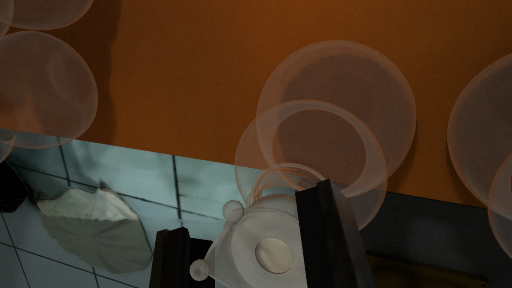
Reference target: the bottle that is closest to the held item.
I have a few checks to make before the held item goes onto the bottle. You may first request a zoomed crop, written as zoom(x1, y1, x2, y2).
zoom(220, 138, 370, 288)
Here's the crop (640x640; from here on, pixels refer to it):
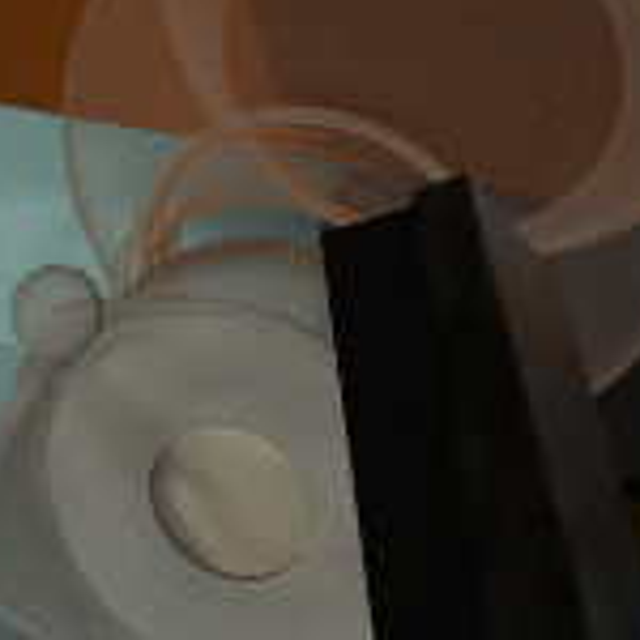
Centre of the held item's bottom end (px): (277, 429)
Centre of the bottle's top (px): (280, 350)
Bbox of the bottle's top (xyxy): [111, 192, 463, 495]
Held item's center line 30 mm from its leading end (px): (171, 593)
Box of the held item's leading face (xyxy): [90, 236, 480, 614]
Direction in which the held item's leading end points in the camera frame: [0.34, -0.20, 0.92]
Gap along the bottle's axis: 8.1 mm
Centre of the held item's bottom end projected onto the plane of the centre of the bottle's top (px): (300, 376)
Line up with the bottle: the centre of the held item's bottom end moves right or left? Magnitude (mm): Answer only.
Left, 2.9 mm
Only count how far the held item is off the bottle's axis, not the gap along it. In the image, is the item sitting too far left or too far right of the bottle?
Right
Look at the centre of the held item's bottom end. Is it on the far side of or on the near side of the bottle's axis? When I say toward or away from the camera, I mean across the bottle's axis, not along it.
Far side
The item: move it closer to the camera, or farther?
Closer
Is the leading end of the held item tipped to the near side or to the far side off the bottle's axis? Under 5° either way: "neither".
Far side
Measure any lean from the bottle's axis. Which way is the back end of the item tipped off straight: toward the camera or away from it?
The back end is tipped toward the camera.
